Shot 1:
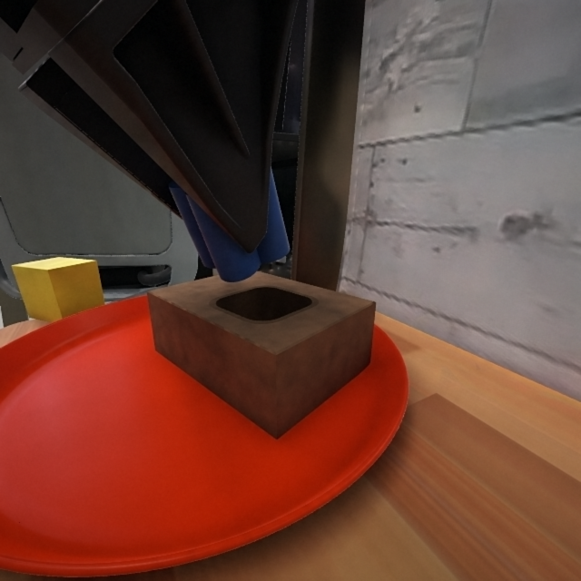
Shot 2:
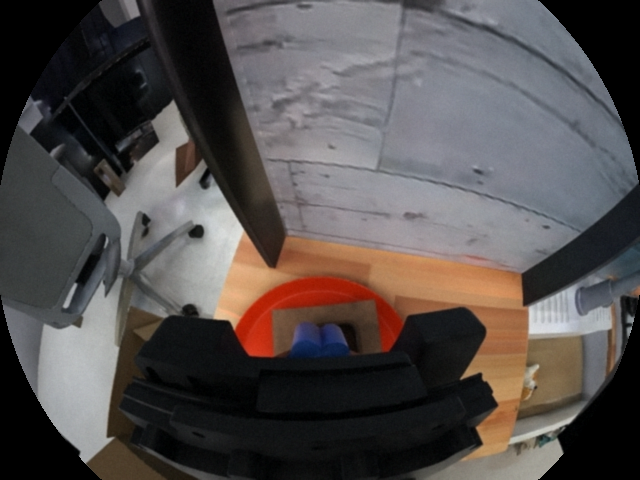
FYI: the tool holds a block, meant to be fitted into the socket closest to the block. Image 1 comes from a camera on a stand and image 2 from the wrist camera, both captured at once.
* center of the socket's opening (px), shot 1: (264, 301)
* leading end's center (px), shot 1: (245, 255)
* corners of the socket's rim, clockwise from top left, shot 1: (207, 302), (266, 285), (320, 301), (261, 325)
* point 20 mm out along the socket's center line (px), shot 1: (263, 259)
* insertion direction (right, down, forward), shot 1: [-0.01, 0.95, 0.31]
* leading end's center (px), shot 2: (317, 344)
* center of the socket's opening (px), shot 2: (337, 344)
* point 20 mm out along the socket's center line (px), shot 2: (336, 345)
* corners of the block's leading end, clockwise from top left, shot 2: (295, 320), (343, 324), (337, 365), (292, 362)
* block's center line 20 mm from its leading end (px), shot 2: (318, 355)
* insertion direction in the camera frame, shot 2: [0.07, 0.44, 0.90]
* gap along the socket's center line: 0.0195 m
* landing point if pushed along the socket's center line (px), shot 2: (319, 344)
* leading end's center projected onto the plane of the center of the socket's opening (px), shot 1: (247, 293)

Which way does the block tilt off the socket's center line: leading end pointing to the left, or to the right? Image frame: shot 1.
right

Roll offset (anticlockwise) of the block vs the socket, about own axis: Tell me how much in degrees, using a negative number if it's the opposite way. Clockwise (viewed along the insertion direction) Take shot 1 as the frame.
-11

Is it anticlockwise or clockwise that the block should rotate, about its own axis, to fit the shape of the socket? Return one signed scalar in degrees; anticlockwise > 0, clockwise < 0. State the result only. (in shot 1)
11

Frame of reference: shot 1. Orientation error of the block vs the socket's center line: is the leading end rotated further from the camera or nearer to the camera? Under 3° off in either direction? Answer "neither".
further

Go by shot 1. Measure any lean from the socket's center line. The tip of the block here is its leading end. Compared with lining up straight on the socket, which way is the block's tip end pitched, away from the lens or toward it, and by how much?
Away from the lens, 18°

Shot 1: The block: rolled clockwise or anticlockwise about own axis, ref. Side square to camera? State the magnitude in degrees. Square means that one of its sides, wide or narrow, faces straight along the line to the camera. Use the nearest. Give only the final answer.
anticlockwise, 22°

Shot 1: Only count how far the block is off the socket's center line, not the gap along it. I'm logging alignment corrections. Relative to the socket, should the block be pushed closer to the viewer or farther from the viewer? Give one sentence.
It should be pushed closer to the viewer.

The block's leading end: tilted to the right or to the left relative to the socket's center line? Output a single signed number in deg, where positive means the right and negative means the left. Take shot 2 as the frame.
-6

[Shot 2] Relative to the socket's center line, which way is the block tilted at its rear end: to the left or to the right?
right
